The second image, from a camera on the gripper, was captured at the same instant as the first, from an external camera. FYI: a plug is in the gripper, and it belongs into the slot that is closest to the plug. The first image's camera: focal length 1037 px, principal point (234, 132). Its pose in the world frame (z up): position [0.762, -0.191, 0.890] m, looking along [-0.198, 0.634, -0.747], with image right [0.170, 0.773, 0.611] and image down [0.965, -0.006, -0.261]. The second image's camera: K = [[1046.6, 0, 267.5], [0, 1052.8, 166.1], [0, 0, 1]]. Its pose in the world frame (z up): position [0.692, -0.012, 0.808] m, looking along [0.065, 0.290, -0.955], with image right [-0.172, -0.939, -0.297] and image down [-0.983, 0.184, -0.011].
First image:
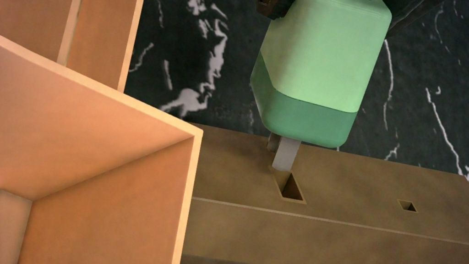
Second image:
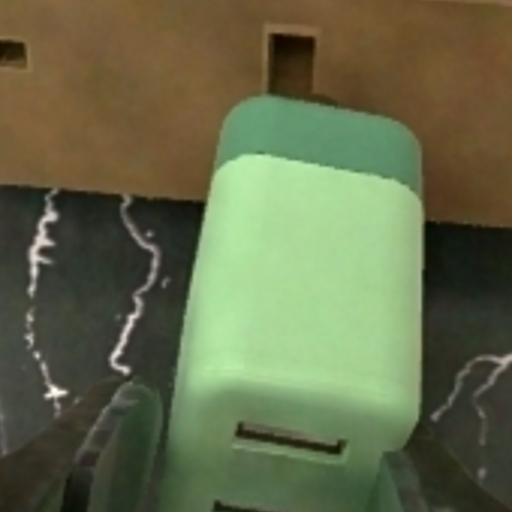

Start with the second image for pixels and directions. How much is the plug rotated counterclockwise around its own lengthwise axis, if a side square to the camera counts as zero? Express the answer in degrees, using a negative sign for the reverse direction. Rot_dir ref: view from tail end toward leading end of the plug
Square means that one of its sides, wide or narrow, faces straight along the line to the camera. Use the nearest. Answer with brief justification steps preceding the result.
Across its leading end, its midline runs from (289, 122) to (328, 130)
Square to the camera, that would run from (288, 124) to (328, 128)
So it's rolled about 8° clockwise
Answer: -8
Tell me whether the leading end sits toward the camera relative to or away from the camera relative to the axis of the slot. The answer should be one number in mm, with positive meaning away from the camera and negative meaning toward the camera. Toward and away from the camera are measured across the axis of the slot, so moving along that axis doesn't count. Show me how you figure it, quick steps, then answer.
The second image: leading end at (308, 126), slot at (289, 76)
The first image: leading end at (276, 160), slot at (287, 184)
Let g be the gap along the axis, d the offset away from the second image's camera, and s the offset to the right in the second image
s ≈ 3.9 mm
In the second image it looks 7.3 mm out along the axis: 0.54 g + 0.84 d - 0.02 s = 7.3
In the first image it looks 5.4 mm out along the axis: 0.87 g + 0.45 d - 0.21 s = 5.4
Solving: g = 3.9 mm, d = 6.3 mm
Answer: 6.3
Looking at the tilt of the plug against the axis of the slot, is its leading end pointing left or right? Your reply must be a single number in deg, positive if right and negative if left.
-1
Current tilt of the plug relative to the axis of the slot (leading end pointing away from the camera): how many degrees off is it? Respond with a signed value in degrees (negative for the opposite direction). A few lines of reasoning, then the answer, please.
If it were straight, the plug would be seen about 35° from end-on
It's seen about 42° from end-on
Its tail end leans 42 - 35 = 7° away from the camera, so its leading end points toward the camera
Answer: -7
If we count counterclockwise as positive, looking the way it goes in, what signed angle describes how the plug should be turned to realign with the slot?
9°
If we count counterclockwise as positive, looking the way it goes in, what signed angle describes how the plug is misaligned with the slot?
-9°
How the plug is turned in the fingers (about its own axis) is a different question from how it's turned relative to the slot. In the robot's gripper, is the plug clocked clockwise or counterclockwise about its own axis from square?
Clockwise
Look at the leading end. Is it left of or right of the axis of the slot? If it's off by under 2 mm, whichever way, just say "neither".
Right
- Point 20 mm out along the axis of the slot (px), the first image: (311, 133)
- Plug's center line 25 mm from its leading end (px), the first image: (302, 91)
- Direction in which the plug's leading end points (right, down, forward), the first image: [-0.31, 0.88, 0.37]
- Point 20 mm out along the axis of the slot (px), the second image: (279, 153)
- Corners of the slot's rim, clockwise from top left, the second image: (268, 32), (315, 36), (310, 118), (265, 114)
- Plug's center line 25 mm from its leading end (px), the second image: (297, 247)
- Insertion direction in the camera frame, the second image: [0.09, -0.61, 0.79]
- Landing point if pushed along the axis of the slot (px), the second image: (310, 112)
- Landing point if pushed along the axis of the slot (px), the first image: (272, 170)
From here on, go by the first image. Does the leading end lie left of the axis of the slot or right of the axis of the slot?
Left
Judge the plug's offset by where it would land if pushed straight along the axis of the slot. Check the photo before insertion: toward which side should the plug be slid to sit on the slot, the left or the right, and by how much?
The right, 6.1 mm
